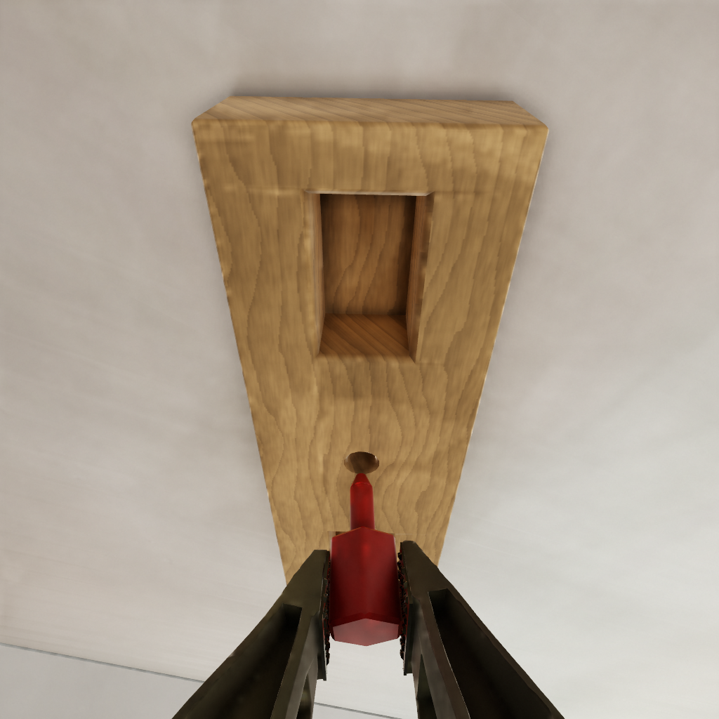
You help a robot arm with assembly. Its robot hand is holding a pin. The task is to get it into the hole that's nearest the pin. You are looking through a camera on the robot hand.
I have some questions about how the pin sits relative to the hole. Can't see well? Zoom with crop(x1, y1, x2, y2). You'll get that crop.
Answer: crop(290, 440, 440, 590)
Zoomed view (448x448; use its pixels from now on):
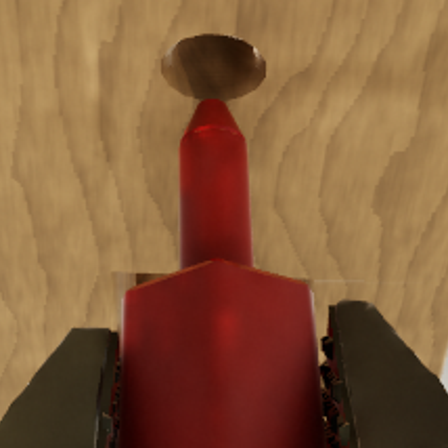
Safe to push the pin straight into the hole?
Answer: Not yet. Tilt the pin's back end 3 deg left, pivoting on its leading end. Move the pin 3 mm to the near side. Then guide it straight in.
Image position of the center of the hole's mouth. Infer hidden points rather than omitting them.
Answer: [213, 68]
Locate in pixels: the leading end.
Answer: [211, 105]
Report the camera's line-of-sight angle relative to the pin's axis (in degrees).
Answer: 54 deg
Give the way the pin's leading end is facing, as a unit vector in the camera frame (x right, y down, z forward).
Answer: [-0.02, -0.63, 0.77]
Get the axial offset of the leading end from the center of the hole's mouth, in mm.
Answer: 2 mm
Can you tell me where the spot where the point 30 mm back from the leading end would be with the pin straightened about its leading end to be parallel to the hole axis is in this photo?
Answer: [201, 395]
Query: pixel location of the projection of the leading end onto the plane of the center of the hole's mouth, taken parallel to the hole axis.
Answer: [212, 86]
